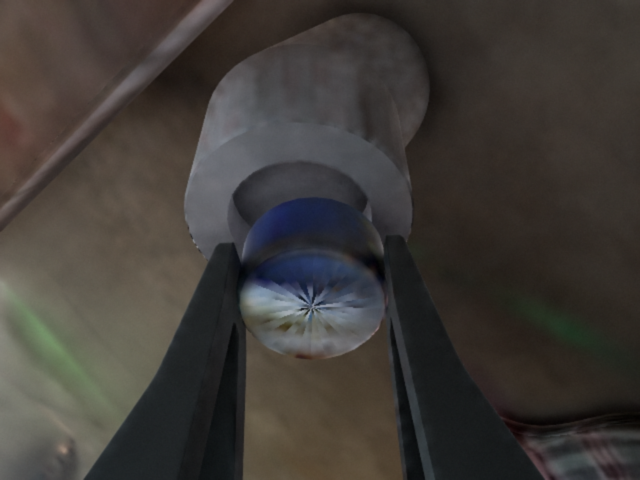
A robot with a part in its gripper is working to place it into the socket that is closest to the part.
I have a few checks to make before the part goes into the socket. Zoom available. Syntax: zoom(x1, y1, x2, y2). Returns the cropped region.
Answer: zoom(170, 70, 490, 390)
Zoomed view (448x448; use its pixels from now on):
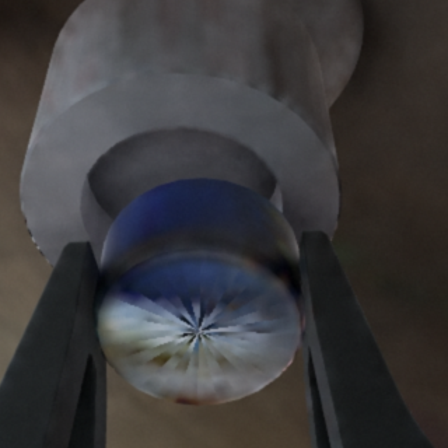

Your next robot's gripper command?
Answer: Swing the part's back end 8° farther from the camera, pivoting on its leading end. Move the part 0.32 cm left and 0.51 cm closer to the camera. Then push it straight in.

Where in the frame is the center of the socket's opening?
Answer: x=181, y=210

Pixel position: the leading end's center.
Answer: x=200, y=263

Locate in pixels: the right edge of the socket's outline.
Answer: x=282, y=213

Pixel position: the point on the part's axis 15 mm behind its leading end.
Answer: x=199, y=326

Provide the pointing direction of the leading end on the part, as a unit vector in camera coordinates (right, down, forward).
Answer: [0.00, -0.56, 0.83]

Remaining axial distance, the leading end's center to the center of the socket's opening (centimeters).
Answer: 0.63 cm

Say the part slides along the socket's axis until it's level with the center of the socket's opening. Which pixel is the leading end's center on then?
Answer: x=201, y=236
